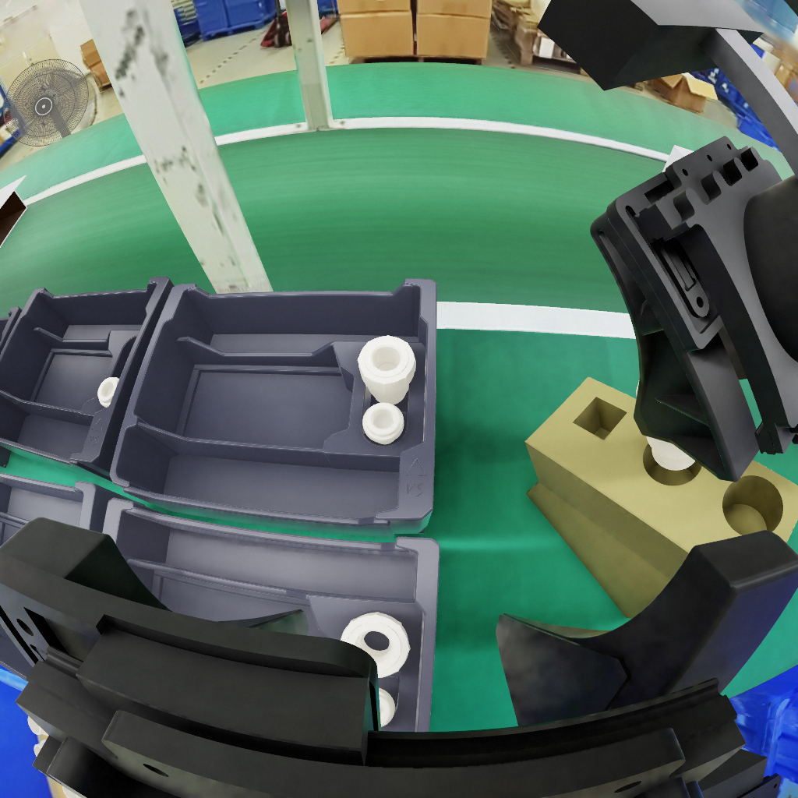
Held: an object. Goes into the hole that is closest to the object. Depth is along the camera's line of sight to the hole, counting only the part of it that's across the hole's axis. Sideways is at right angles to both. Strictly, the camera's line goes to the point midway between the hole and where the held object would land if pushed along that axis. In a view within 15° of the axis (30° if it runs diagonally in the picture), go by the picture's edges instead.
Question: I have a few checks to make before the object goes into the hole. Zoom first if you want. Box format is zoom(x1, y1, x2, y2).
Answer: zoom(610, 410, 720, 520)
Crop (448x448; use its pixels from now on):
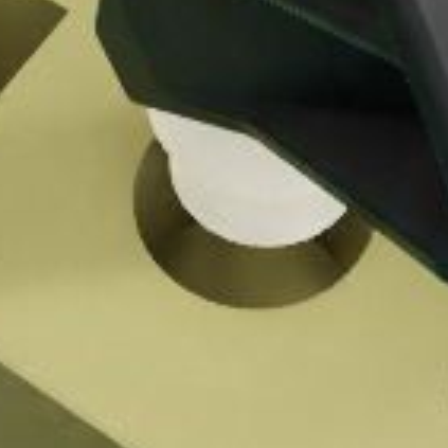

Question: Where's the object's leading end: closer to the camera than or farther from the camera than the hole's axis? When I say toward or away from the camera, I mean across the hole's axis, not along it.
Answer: farther
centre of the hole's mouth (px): x=256, y=195
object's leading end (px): x=266, y=163
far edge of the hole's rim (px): x=267, y=90
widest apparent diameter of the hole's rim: 246 px
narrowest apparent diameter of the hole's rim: 218 px
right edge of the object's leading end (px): x=361, y=171
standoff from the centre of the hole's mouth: 3.6 mm
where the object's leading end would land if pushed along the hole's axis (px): x=264, y=177
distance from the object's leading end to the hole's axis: 3.4 mm
